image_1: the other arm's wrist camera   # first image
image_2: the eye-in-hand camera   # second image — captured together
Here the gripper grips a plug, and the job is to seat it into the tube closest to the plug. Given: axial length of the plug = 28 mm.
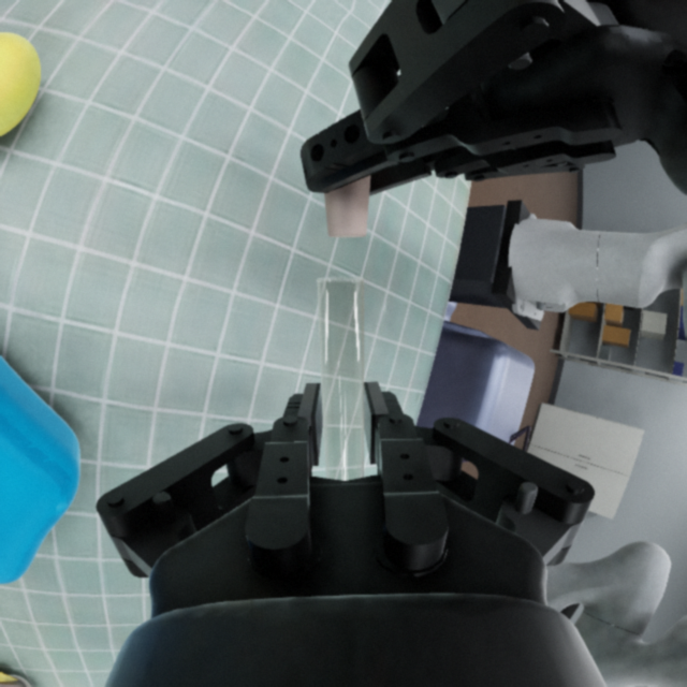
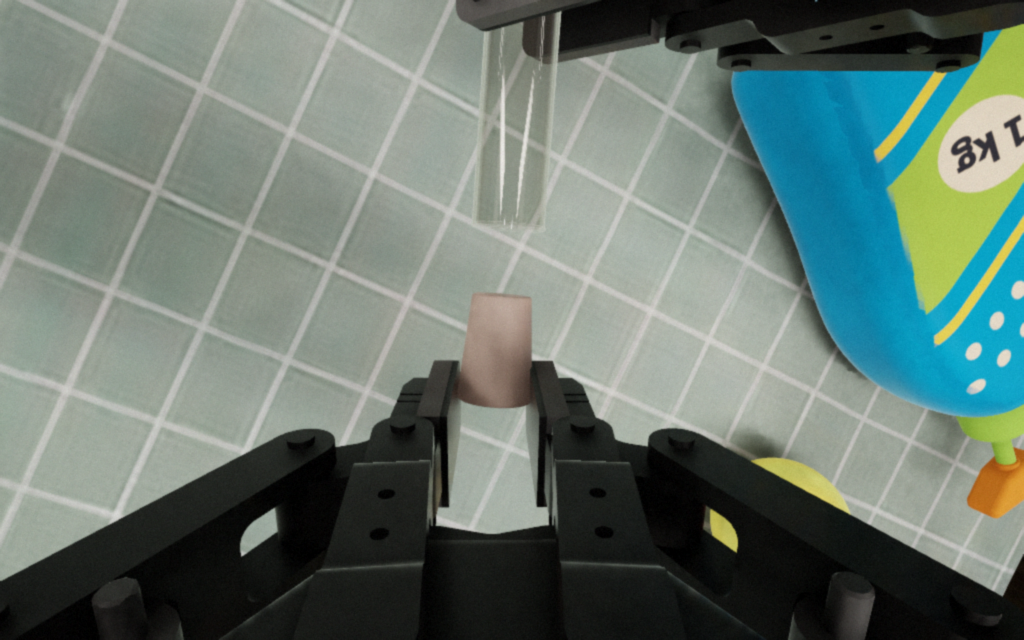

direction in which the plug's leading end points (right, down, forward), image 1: [0.01, 0.97, 0.24]
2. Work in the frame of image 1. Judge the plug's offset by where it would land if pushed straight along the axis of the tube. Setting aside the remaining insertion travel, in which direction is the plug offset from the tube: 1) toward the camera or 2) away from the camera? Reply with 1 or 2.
1
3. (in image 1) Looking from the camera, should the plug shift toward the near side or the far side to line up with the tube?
Far side
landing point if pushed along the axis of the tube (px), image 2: (506, 228)
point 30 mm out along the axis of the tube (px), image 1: (338, 206)
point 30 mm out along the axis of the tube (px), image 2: (499, 342)
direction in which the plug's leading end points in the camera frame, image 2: [0.08, -0.99, -0.09]
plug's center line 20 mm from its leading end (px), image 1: (346, 188)
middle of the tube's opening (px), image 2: (508, 229)
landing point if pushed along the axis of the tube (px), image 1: (348, 278)
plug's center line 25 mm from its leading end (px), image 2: (495, 389)
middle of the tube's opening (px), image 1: (340, 278)
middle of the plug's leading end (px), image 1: (347, 236)
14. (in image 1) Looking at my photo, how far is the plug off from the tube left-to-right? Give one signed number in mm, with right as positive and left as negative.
+3 mm
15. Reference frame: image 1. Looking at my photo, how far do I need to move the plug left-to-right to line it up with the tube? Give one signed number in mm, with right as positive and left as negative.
-3 mm
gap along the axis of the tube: 17 mm
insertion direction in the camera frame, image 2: [0.07, -0.99, -0.10]
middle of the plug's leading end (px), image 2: (502, 294)
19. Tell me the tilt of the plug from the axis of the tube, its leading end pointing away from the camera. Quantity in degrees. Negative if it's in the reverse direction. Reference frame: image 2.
1
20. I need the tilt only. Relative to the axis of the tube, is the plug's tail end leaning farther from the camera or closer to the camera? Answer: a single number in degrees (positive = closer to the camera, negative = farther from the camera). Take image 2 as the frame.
1
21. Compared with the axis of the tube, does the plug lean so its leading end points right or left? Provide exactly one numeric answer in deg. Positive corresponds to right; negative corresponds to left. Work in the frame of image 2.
0
